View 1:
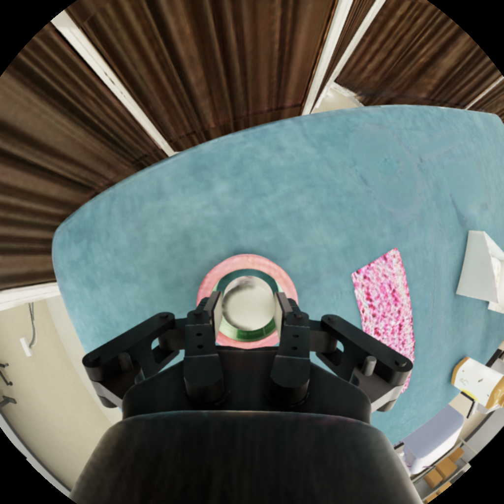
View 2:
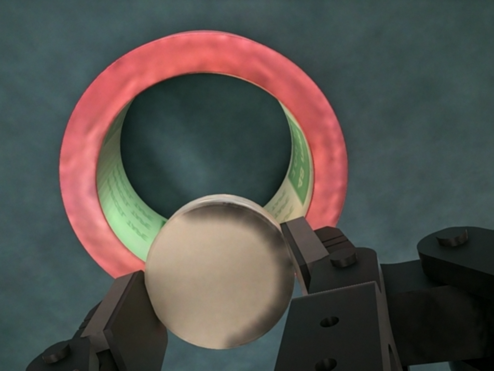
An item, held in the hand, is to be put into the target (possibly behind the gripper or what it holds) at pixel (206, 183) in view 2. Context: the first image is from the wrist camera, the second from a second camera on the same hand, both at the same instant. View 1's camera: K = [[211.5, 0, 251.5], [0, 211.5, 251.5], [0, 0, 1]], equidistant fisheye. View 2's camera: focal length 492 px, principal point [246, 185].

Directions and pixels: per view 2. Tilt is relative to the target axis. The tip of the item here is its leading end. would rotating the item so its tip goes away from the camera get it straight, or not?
no
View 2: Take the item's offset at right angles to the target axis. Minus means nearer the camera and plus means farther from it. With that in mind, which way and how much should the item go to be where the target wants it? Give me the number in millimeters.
-16 mm
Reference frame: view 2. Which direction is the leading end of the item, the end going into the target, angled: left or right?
right
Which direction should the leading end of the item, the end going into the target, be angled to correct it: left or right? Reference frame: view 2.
left
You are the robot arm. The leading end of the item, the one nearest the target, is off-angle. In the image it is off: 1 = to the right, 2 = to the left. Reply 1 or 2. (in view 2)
1
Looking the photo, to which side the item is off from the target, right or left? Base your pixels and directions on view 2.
Right
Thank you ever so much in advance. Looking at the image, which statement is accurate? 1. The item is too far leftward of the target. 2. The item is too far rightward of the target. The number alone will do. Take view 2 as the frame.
2
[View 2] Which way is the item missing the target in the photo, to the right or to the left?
It's missing it to the right.
